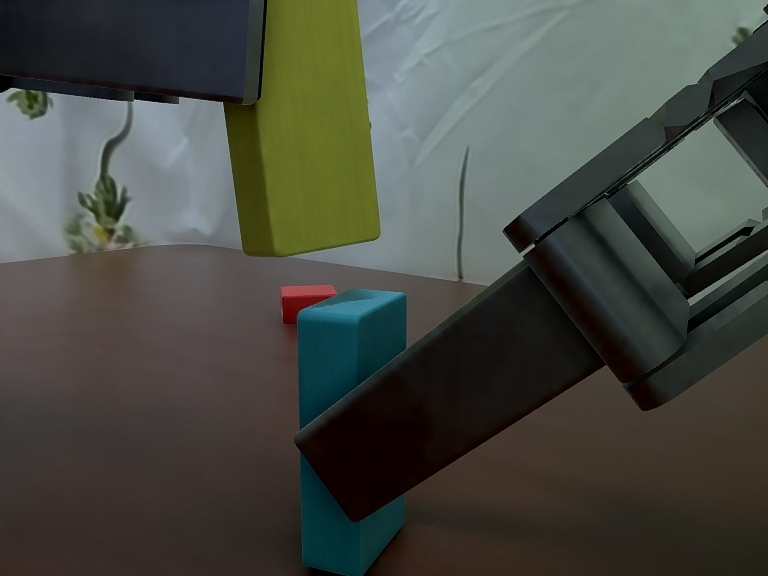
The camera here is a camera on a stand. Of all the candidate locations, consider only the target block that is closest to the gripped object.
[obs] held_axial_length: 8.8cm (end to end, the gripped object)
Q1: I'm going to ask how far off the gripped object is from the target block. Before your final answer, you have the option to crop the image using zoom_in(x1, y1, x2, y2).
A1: zoom_in(40, 0, 490, 450)
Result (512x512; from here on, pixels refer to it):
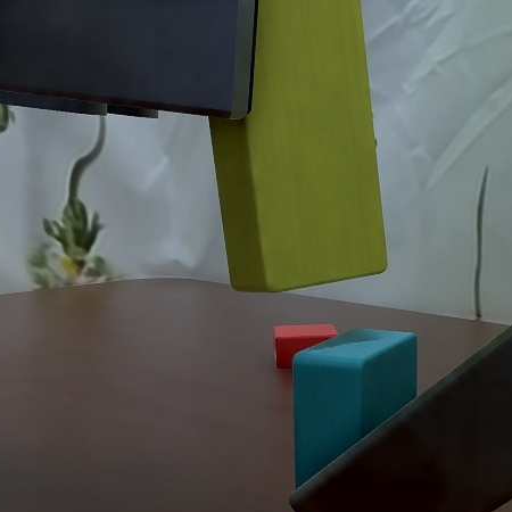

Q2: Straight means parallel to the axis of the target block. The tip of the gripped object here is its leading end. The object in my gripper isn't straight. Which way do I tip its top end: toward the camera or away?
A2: Toward the camera.

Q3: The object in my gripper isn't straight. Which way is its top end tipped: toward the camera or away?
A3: Away from the camera.

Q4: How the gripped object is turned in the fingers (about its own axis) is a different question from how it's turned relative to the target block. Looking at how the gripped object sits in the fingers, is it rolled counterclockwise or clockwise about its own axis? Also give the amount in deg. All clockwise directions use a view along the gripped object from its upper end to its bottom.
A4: Clockwise, 25°

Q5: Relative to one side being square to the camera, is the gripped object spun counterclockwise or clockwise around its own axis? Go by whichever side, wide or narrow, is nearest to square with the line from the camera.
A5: Counterclockwise

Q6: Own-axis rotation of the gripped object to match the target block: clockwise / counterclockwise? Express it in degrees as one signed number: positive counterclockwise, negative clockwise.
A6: 27

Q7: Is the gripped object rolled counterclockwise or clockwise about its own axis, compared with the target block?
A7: Clockwise

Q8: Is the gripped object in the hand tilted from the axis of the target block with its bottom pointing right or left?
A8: Right
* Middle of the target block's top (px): [358, 341]
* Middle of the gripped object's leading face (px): [312, 282]
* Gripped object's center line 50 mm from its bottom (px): [280, 12]
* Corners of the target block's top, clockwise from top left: [290, 353], [354, 326], [418, 331], [363, 359]
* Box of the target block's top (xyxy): [290, 326, 418, 359]
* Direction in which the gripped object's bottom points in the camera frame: [0.10, 0.98, 0.16]
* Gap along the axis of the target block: 12 mm
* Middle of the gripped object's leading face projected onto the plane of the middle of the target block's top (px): [313, 342]
